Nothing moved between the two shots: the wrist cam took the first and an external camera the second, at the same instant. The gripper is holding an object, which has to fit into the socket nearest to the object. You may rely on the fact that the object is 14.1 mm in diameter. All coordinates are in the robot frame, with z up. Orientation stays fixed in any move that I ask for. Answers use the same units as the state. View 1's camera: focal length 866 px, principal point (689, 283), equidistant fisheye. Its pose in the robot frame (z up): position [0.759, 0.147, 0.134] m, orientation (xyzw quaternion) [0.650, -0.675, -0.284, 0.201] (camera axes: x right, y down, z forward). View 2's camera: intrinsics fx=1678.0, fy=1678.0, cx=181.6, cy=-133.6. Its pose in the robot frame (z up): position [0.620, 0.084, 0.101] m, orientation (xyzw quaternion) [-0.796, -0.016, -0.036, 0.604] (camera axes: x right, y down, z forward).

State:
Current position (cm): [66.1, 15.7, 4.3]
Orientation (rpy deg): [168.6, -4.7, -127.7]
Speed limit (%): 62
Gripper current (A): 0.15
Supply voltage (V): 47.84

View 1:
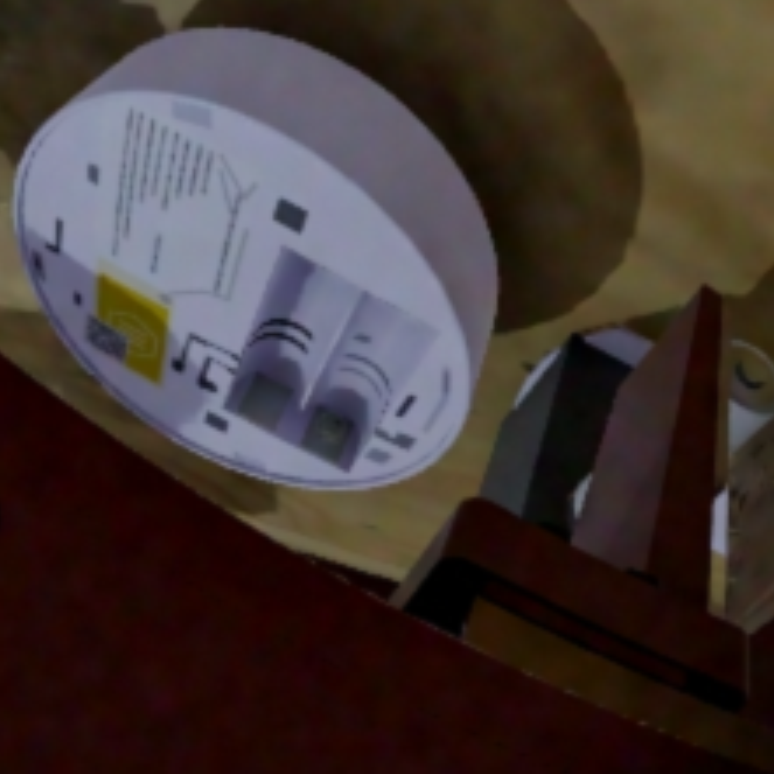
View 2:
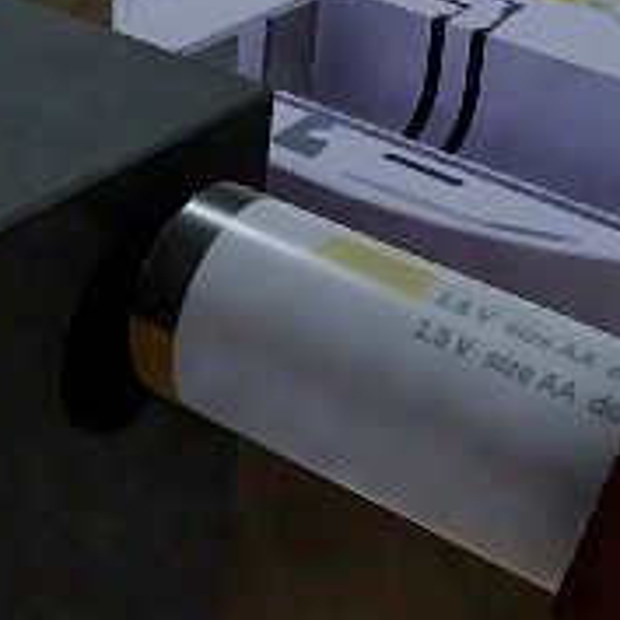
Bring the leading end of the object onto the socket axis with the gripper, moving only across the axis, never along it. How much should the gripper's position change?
[-0.1, -0.1, -0.4]
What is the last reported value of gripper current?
0.15 A
